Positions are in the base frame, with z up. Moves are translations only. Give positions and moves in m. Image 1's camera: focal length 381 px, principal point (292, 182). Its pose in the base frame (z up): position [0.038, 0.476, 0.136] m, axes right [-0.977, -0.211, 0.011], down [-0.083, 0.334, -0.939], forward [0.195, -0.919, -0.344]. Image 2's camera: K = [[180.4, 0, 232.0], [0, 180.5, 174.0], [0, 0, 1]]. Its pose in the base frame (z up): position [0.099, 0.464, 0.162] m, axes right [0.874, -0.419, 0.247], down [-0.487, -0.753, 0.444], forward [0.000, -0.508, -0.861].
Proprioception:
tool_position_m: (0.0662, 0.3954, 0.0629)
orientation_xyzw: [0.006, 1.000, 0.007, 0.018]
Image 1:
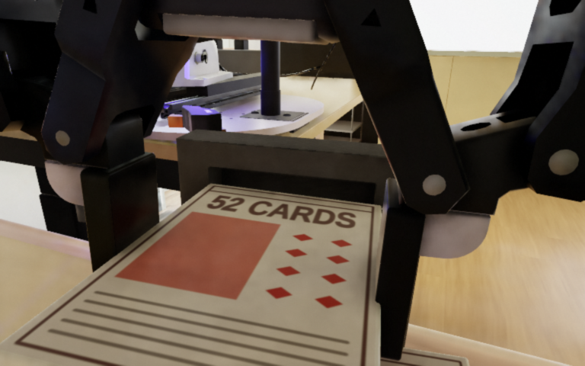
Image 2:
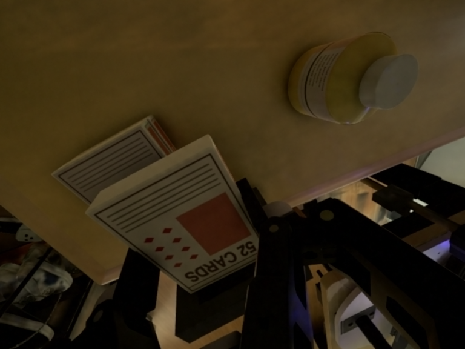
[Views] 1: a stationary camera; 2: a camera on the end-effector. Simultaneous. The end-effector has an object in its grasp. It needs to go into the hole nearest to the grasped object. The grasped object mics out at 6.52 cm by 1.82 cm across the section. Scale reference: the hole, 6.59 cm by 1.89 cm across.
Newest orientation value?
[0.006, 1.000, 0.007, 0.018]
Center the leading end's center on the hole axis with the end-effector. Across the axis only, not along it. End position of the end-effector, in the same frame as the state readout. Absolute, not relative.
(0.0687, 0.3954, 0.0677)
